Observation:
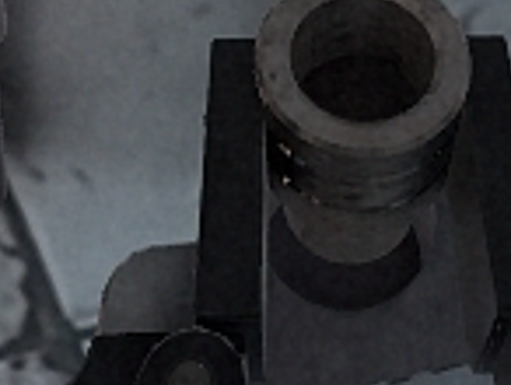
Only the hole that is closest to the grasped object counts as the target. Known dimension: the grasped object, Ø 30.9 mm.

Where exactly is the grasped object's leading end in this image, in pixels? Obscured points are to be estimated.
(349, 195)
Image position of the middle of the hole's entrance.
(346, 209)
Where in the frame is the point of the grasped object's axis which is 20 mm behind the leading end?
(355, 133)
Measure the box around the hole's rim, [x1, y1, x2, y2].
[256, 121, 436, 310]
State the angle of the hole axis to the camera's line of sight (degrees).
20
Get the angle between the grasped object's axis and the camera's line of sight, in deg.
26
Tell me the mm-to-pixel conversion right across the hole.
5.7
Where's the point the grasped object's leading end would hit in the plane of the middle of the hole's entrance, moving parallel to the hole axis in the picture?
(347, 208)
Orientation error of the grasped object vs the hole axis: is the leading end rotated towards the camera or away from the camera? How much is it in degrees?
5° towards
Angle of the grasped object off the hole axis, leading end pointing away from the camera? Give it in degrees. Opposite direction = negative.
-5
